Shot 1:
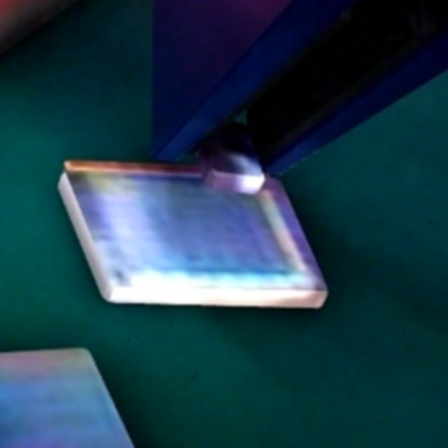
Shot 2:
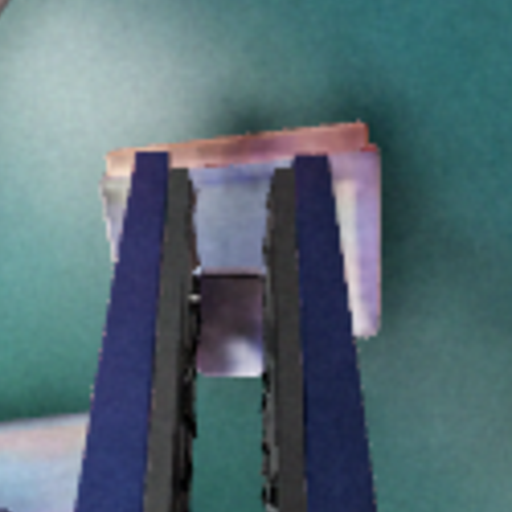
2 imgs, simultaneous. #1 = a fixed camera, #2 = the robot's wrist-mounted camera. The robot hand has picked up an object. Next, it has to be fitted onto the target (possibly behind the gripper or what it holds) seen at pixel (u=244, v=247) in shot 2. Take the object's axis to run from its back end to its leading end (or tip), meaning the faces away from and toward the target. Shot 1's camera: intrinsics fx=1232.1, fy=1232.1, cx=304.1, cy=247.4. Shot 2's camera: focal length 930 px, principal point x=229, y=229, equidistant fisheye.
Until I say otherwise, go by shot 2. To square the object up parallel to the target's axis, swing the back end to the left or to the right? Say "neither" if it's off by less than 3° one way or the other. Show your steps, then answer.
Leading end at x=231, y=318
10 mm back along its center line: x=230, y=352
If it were straight, that would be at x=230, y=351
The difference has a component of 0.0 px to the right
At about 8.74 px/mm, that's 0.0 / 8.74 = 0.0 mm
Its back end leans asin(0.0 / 10) = 0° that way
So: neither
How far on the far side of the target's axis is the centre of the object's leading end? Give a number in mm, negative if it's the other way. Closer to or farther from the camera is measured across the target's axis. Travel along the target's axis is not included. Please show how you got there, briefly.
Shot 2: leading end at x=231, y=318, target at x=244, y=247
Shot 1: leading end at x=223, y=161, target at x=197, y=219
Let g be the gap along the axis, d the offset away from shot 2's camera, and s the offset to the right in shot 2
s ≈ -1.7 mm
In shot 2 it looks 8.9 mm out along the axis: 0.3 g + 0.95 d + 0.02 s = 8.9
In shot 1 it looks 9.4 mm out along the axis: 0.8 g - 0.54 d + 0.26 s = 9.4
Solving: g = 15.4 mm, d = 4.5 mm
So: 4.5
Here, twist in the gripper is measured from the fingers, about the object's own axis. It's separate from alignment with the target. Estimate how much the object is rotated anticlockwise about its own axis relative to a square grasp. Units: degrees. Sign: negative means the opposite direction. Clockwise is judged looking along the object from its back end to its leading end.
0
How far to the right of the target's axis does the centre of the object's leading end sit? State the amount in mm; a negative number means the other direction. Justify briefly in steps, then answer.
Leading end at x=231, y=318, target at x=244, y=247
Gap along the axis ≈ 15.4 mm
Pushed straight on, it lands at x=231, y=277
Its miss has a component of 12.5 px to the left
Scale that way ≈ 7.18 px/mm
Offset = 12.5 / 7.18 = 1.7 mm
So: -1.7
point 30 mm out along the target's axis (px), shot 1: x=260, y=63
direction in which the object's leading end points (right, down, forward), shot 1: [-0.36, 0.72, 0.59]
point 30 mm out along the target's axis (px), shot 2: x=245, y=331
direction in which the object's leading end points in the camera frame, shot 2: [0.01, -0.29, 0.96]
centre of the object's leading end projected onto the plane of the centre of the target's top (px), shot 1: x=192, y=238
